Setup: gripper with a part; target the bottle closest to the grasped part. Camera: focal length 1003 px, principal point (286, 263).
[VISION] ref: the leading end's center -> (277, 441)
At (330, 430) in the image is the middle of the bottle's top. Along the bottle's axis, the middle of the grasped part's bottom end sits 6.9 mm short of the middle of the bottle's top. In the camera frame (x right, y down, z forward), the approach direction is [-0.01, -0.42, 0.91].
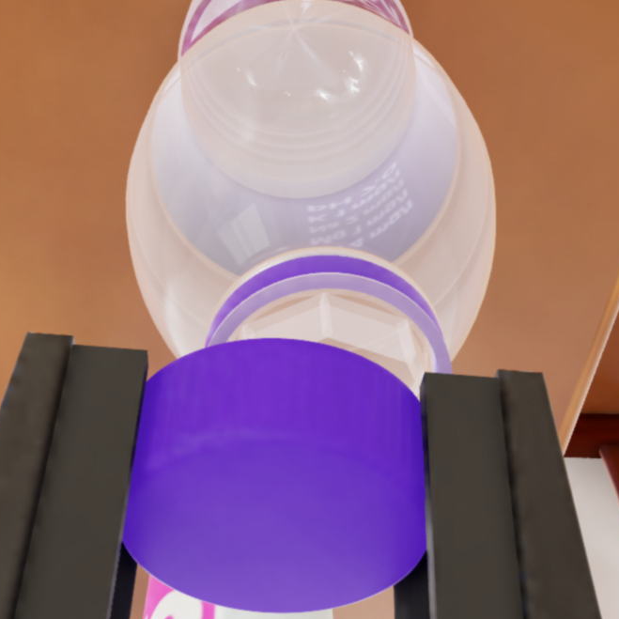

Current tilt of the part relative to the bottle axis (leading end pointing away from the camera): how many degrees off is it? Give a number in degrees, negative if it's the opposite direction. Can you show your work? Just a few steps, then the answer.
If it were straight, the part would be seen about 35° from end-on
It's seen about 52° from end-on
Its tail end leans 52 - 35 = 17° away from the camera, so its leading end points towards the camera
Answer: -17
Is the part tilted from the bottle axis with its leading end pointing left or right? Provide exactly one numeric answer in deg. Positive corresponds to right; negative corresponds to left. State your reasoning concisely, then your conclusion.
Leading end at (277, 441)
10 mm back along its center line: (274, 521)
If it were straight, that would be at (278, 500)
The difference has a component of 5.8 px left
At about 10.06 px/mm, that's 5.8 / 10.06 = 0.6 mm
Its tail end leans asin(0.6 / 10) = 3° that way, so its leading end points right
Answer: 3
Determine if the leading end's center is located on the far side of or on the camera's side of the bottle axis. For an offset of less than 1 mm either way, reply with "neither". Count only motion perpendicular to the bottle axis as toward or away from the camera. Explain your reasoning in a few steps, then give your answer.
Leading end at (277, 441), bottle at (330, 430)
Gap along the axis ≈ 6.9 mm
Pushed straight on, it lands at (277, 406)
Its miss has a component of 26.9 px towards the camera
Scale that way ≈ 7.35 px/mm
Offset = 26.9 / 7.35 = 3.7 mm
Answer: Camera's side
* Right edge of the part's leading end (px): (430, 440)
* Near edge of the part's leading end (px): (266, 335)
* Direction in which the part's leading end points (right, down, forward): [0.03, -0.67, 0.74]
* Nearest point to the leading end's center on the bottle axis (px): (333, 466)
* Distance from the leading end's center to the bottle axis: 6.9 mm
